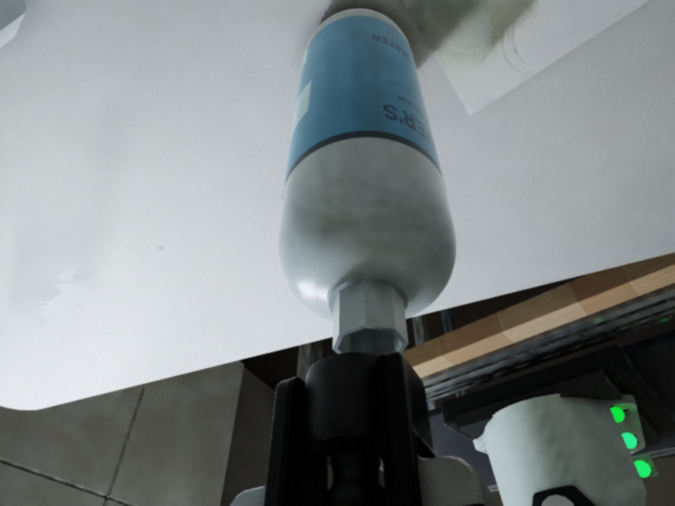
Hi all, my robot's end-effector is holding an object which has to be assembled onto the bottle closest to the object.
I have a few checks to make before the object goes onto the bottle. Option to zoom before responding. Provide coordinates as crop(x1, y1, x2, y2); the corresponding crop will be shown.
crop(200, 226, 480, 506)
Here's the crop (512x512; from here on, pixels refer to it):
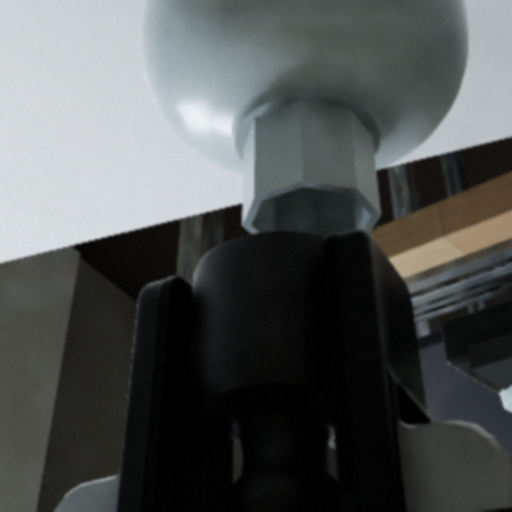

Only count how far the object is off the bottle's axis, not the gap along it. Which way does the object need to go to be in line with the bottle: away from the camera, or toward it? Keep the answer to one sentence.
It needs to go toward the camera.

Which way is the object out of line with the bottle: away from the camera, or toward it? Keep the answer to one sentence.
It is out of line away from the camera.

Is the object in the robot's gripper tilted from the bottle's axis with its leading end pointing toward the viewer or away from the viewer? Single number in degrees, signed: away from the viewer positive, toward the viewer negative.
-0.1

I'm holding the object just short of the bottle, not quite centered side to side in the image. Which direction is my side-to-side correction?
Rightward.

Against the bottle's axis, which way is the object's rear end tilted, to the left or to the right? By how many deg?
right, 0.8 degrees
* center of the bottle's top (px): (310, 220)
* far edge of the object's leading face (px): (282, 311)
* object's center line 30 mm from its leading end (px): (285, 474)
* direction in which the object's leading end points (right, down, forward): [0.00, -0.73, 0.69]
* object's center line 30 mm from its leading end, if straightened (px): (282, 474)
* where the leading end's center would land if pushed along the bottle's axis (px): (279, 234)
